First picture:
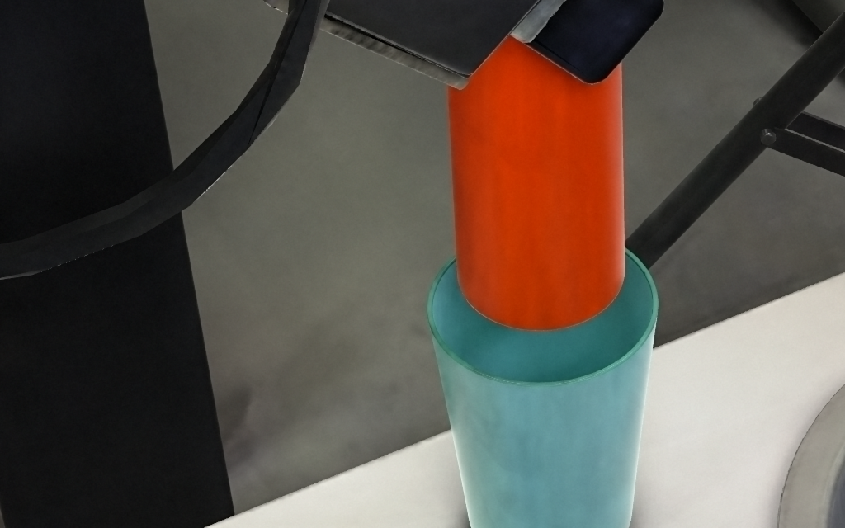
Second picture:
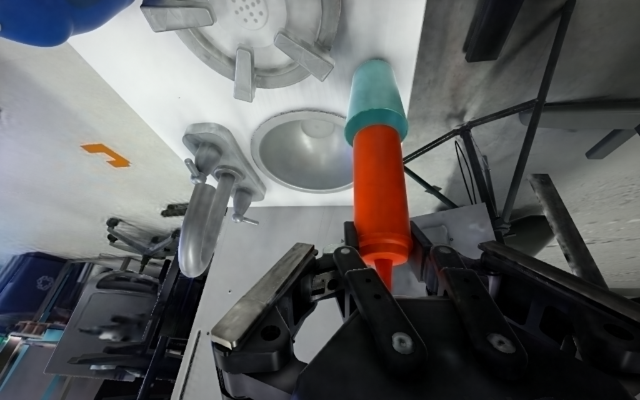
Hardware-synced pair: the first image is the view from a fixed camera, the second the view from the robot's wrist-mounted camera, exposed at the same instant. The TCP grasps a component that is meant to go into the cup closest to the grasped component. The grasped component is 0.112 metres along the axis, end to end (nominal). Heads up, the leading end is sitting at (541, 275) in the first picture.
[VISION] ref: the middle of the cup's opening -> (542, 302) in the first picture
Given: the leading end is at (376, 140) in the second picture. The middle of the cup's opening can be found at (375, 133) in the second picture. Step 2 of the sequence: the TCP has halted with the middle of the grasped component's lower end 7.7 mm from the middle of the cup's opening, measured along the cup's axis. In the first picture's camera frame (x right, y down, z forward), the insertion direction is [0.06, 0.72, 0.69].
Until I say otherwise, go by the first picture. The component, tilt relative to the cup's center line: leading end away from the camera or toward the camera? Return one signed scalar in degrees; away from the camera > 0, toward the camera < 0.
-1
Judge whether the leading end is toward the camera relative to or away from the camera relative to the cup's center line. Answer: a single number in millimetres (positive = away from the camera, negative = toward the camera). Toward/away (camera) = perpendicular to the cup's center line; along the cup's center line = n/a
0.2
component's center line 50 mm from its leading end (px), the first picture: (534, 90)
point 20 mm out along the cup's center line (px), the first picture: (539, 233)
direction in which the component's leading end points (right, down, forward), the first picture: [0.05, 0.73, 0.68]
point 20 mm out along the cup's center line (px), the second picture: (376, 152)
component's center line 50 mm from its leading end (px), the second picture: (379, 197)
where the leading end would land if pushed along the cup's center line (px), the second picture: (375, 133)
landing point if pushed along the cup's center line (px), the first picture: (542, 301)
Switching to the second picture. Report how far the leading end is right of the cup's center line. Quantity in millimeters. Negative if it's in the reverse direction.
0.2
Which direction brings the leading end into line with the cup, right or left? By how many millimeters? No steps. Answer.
left, 0.2 mm
